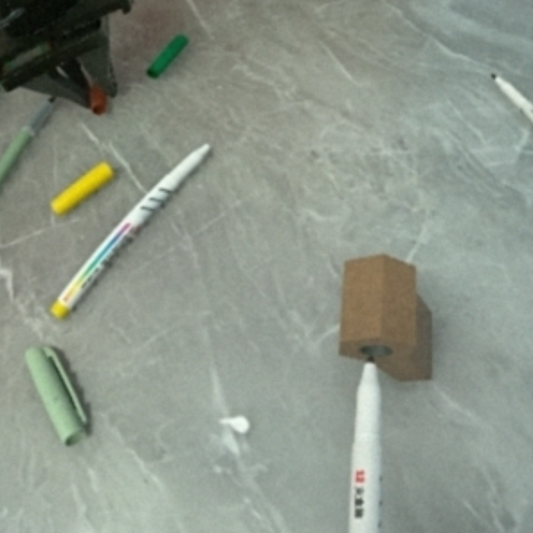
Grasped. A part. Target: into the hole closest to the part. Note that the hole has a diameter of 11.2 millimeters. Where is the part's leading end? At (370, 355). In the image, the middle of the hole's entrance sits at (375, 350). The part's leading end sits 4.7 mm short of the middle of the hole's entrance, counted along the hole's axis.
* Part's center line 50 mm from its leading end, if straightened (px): (365, 499)
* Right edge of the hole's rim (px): (390, 351)
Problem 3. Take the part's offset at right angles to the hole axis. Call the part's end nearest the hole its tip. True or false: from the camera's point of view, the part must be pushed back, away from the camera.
True
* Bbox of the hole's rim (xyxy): [360, 345, 390, 355]
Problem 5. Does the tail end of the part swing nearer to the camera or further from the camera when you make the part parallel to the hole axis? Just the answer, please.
Further
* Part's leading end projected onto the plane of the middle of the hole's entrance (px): (371, 343)
